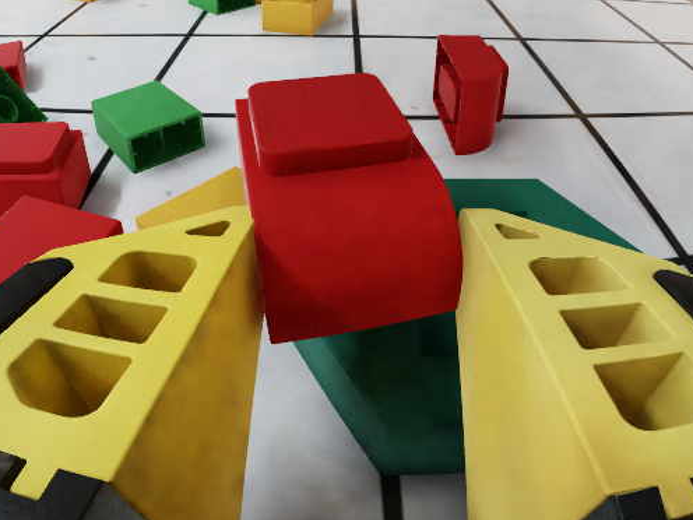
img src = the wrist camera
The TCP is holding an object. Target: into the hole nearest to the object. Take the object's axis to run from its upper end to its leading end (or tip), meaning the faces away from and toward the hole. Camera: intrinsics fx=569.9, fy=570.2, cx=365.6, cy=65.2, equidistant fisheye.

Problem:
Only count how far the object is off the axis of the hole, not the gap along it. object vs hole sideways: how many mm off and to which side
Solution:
32.1 mm, left
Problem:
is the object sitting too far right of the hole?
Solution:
no
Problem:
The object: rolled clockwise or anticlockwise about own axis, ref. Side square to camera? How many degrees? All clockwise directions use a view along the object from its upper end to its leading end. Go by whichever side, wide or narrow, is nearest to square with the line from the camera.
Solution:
anticlockwise, 13 degrees
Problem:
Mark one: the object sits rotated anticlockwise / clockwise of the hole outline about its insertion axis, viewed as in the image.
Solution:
anticlockwise
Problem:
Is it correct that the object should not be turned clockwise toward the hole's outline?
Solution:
No
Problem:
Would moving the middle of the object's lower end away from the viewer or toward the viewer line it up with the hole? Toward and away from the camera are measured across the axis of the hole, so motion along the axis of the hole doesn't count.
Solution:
away
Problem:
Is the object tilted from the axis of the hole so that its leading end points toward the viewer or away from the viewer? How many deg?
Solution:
away, 1 degree
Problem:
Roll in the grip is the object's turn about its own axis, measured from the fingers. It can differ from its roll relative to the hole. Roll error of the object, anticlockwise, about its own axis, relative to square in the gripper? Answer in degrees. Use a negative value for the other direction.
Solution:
16
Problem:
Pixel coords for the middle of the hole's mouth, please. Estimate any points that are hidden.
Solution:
(483, 274)
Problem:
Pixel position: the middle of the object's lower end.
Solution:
(335, 236)
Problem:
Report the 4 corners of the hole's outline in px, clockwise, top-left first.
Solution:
(408, 211), (527, 211), (576, 348), (421, 356)
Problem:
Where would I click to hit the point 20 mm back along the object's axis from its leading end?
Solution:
(334, 148)
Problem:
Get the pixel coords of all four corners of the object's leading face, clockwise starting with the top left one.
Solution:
(241, 175), (379, 159), (459, 308), (270, 344)
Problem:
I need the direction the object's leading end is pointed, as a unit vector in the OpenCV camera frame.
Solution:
[-0.02, 0.91, 0.41]
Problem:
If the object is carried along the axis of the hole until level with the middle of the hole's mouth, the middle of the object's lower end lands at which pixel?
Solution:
(335, 312)
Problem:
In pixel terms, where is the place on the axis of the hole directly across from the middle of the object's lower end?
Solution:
(498, 199)
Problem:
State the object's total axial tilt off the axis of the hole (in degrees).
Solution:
1 degree
